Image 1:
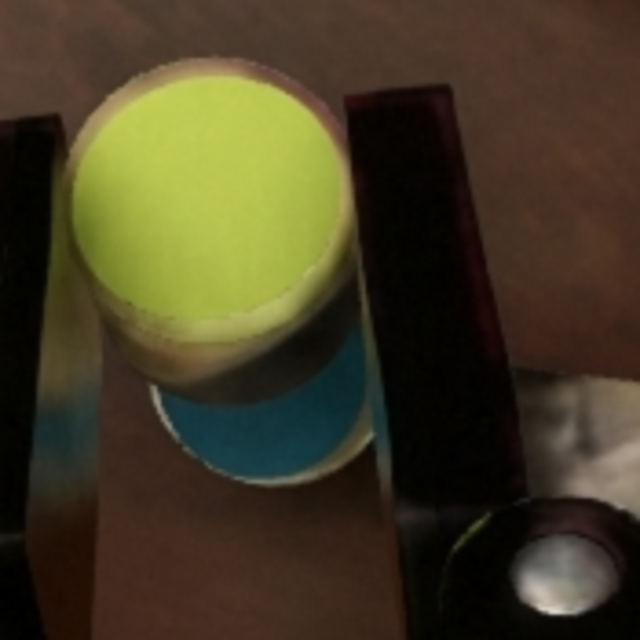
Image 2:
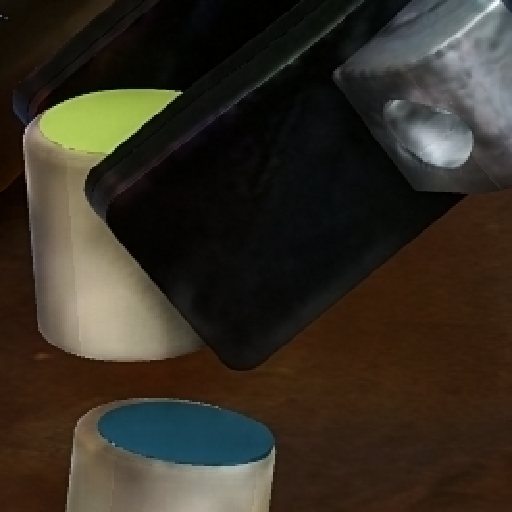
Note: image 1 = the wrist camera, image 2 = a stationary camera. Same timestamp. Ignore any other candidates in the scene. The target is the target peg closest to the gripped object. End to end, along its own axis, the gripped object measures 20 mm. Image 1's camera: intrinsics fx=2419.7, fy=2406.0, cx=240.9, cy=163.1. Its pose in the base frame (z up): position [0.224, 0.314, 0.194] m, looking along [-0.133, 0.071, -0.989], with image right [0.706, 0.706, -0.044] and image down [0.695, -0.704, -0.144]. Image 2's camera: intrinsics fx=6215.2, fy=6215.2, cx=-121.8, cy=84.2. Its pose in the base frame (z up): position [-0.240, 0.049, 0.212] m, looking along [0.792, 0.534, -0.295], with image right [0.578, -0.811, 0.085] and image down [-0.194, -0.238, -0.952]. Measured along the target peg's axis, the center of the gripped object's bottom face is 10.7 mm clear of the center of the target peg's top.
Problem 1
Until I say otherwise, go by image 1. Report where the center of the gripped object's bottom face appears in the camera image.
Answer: (230, 278)
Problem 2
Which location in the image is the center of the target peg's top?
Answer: (270, 357)
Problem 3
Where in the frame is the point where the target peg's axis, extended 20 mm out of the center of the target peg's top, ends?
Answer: (260, 337)
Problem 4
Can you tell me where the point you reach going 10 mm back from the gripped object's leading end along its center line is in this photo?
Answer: (219, 237)
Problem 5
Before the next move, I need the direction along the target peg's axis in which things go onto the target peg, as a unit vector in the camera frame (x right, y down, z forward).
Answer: [0.04, 0.14, 0.99]
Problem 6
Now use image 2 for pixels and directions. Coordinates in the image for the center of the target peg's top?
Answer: (176, 428)
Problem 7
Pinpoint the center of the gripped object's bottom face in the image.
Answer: (141, 324)
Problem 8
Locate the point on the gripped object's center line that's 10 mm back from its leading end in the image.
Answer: (134, 220)
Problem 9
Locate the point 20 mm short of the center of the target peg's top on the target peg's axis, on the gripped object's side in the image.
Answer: (198, 218)
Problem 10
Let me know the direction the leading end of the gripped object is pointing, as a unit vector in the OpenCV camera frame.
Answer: [0.08, 0.94, 0.34]
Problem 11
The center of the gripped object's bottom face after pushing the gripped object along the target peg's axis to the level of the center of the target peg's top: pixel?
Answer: (130, 436)
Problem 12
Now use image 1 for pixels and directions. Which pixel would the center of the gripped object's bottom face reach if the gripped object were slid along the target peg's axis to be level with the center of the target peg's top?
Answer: (237, 292)
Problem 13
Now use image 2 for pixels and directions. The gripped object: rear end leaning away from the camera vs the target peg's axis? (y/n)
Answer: no
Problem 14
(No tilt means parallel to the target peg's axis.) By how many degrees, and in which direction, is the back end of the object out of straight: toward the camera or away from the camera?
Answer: 4°, toward the camera
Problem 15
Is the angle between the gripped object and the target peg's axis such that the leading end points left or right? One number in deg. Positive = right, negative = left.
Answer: +9
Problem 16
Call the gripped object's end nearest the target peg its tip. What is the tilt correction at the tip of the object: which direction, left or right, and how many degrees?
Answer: Left, 9°
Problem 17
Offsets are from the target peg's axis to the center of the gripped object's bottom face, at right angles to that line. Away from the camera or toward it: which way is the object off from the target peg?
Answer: toward
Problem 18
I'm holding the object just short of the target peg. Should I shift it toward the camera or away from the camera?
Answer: I should shift it away from the camera.
